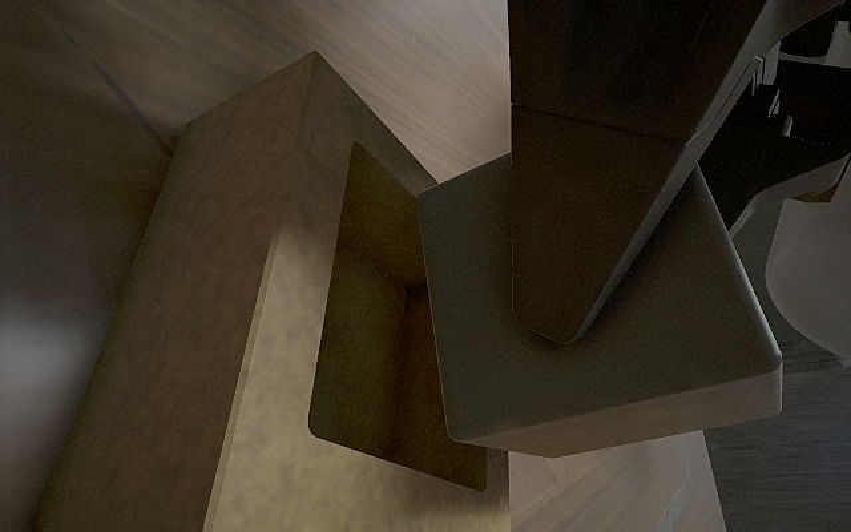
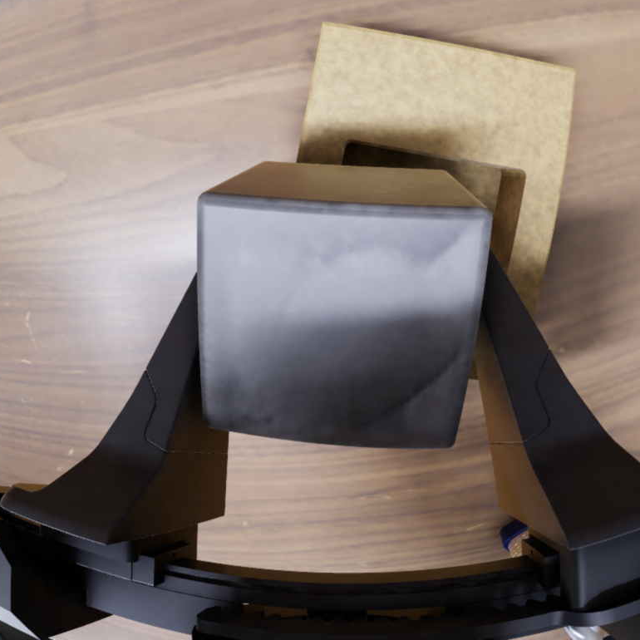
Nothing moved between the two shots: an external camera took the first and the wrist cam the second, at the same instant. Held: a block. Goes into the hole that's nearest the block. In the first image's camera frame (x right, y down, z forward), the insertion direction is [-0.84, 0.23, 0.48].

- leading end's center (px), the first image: (484, 335)
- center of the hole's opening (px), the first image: (423, 325)
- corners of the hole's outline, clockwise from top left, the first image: (353, 136), (485, 267), (486, 493), (305, 433)
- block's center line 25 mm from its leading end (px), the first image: (587, 303)
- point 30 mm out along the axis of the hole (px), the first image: (562, 295)
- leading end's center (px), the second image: (348, 256)
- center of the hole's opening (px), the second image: (420, 249)
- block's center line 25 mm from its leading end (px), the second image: (343, 287)
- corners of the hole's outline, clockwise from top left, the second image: (344, 137), (527, 169), (487, 348), (308, 320)
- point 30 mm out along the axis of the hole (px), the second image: (436, 271)
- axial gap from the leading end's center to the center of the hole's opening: 4 mm
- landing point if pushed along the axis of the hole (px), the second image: (349, 253)
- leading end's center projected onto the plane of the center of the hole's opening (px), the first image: (471, 337)

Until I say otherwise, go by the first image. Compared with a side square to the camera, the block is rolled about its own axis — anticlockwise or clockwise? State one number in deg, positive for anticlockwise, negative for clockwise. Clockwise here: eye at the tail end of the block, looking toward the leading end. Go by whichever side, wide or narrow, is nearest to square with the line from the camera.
-21

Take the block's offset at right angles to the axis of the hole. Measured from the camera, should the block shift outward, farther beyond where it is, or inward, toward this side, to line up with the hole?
Inward

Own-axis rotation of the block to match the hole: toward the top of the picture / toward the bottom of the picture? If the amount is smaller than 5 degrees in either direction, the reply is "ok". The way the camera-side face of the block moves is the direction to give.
up

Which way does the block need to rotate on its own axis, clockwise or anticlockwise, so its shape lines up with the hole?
clockwise

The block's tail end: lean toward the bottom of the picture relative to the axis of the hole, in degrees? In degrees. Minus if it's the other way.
-6

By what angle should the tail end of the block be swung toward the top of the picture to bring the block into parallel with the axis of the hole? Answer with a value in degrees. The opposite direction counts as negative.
-6

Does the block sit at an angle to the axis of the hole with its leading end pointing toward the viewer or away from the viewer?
toward
